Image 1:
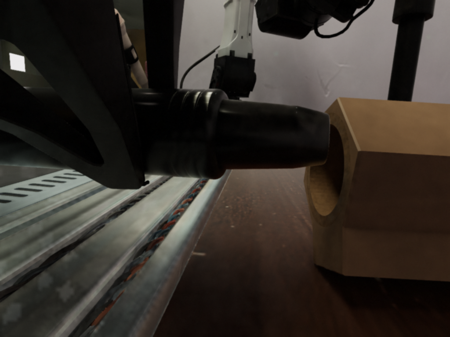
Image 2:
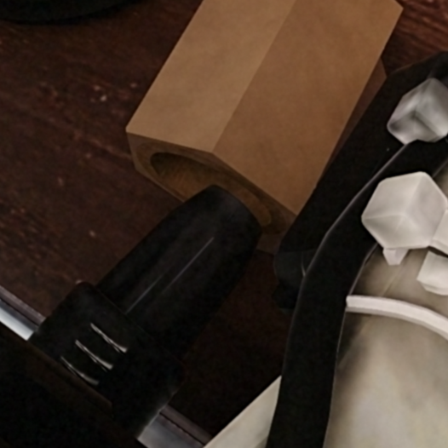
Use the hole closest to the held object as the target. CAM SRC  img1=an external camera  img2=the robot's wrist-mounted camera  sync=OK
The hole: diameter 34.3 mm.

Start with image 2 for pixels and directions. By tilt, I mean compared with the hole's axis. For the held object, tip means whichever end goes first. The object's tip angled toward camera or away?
toward
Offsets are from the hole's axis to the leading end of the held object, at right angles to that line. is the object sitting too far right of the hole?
yes
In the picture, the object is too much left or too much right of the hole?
Too much right
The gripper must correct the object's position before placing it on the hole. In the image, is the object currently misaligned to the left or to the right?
To the right
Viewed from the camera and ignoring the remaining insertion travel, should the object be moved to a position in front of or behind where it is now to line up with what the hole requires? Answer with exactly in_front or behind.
behind
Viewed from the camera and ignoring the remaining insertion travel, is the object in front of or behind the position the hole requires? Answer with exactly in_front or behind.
in_front
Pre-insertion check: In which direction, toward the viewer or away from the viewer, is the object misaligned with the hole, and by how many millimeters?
Toward the viewer, 14.4 mm
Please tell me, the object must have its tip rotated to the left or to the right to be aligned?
To the left.
